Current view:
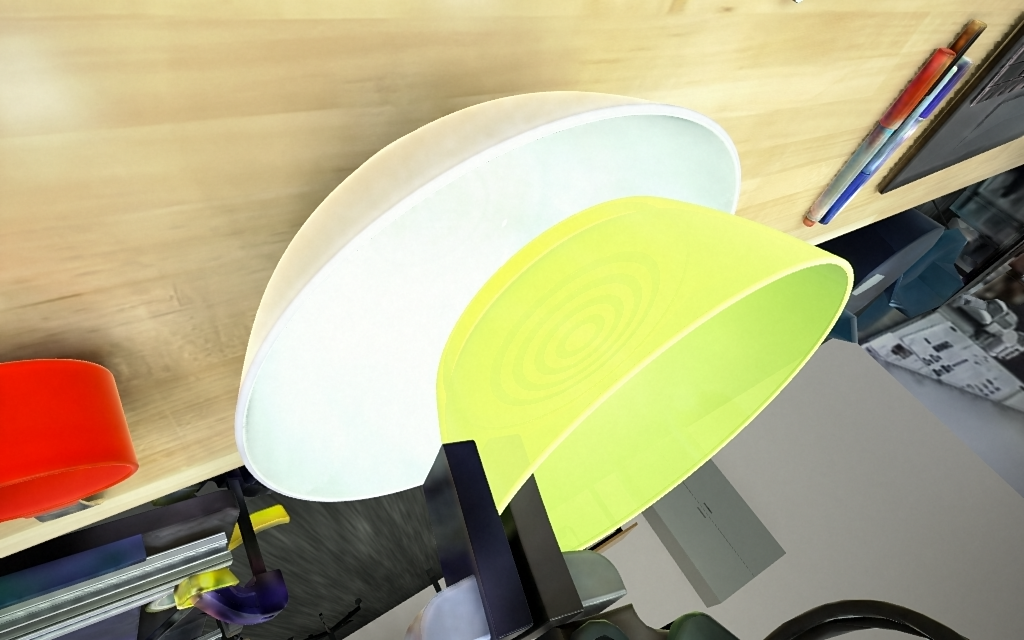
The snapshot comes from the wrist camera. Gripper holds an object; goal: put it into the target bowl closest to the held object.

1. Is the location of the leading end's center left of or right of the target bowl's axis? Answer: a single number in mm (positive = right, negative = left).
16

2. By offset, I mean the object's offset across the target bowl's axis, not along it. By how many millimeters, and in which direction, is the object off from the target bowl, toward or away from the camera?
12 mm toward the camera

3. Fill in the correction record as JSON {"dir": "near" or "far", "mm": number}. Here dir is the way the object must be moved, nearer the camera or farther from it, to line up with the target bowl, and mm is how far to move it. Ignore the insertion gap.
{"dir": "far", "mm": 12}

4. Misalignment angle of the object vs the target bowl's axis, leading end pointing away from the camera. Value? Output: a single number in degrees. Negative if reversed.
4.5

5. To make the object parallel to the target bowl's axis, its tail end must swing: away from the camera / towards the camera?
Away
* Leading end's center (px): (565, 320)
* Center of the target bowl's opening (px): (523, 347)
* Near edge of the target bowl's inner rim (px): (401, 209)
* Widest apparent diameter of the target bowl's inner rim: 561 px
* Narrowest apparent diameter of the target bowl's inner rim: 255 px
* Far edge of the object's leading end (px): (595, 368)
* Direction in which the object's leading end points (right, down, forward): [-0.53, -0.66, 0.53]
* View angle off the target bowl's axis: 65.8°
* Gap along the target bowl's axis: 6 mm
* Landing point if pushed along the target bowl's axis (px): (554, 305)
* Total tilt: 5.6°
